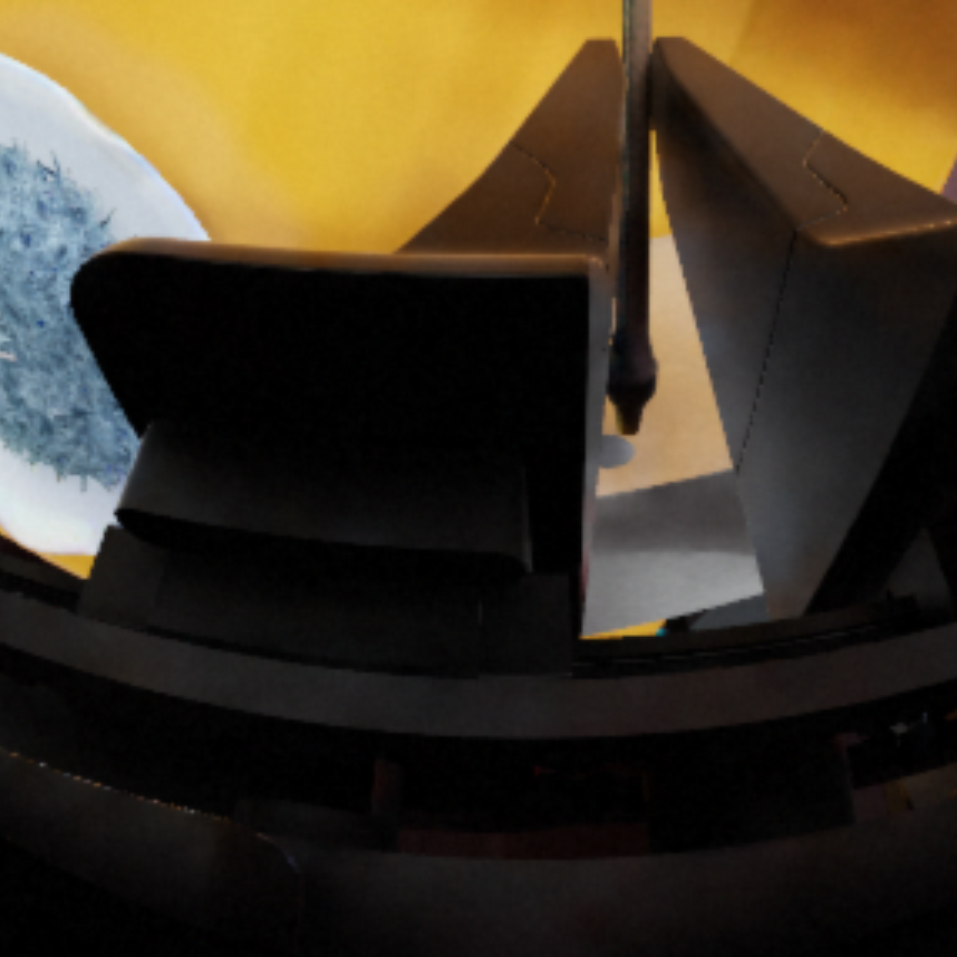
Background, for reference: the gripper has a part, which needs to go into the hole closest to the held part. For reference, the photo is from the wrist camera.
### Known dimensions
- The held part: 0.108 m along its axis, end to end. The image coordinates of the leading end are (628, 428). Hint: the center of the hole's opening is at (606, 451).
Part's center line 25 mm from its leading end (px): (631, 323)
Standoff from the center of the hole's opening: 2.9 mm
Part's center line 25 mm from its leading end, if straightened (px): (634, 310)
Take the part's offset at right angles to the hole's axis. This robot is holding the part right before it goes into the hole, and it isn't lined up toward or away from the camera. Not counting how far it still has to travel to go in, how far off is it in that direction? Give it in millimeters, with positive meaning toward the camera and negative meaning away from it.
-3.2 mm
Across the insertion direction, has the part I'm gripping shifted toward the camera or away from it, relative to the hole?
It has shifted away from the camera.
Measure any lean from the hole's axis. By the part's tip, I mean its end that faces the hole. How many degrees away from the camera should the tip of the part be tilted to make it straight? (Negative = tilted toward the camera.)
-8.0°
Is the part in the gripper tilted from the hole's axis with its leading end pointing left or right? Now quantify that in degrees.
0.6 degrees right
